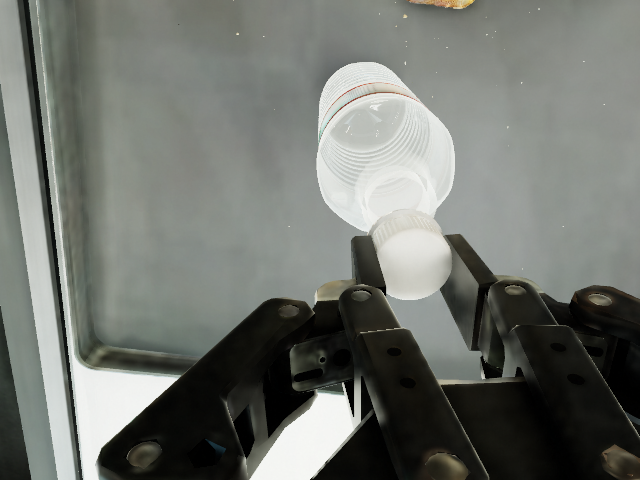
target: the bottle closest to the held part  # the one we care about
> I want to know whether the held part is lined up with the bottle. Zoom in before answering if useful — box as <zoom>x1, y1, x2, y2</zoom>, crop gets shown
<zoom>310, 140, 470, 300</zoom>
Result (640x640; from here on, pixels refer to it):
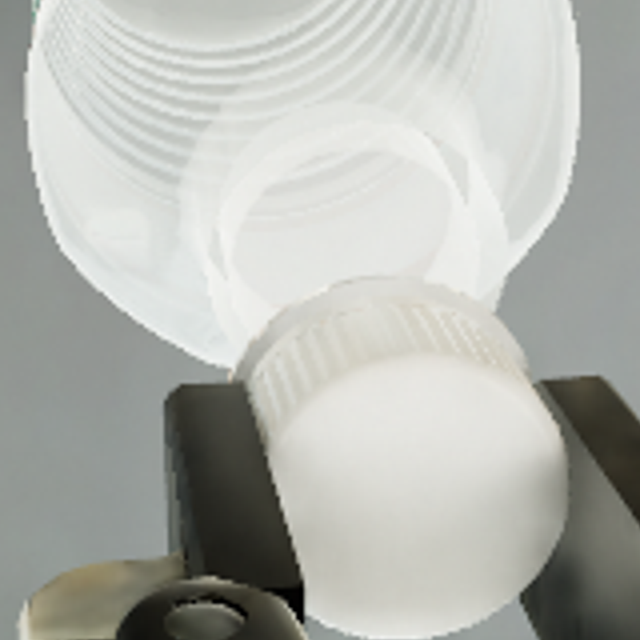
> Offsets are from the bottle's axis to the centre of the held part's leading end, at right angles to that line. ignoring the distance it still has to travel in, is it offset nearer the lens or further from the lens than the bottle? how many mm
further from the lens, 10.3 mm
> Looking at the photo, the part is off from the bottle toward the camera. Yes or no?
No
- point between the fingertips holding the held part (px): (379, 481)
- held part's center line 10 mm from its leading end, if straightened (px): (390, 476)
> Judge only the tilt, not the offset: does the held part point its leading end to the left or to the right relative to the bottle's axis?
left
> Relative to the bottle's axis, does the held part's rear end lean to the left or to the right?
right
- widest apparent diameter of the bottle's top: 255 px
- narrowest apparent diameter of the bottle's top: 229 px
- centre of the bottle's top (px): (353, 268)
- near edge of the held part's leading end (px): (330, 281)
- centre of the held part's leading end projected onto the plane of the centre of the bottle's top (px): (360, 375)
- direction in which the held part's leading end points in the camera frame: [-0.04, -0.40, 0.91]
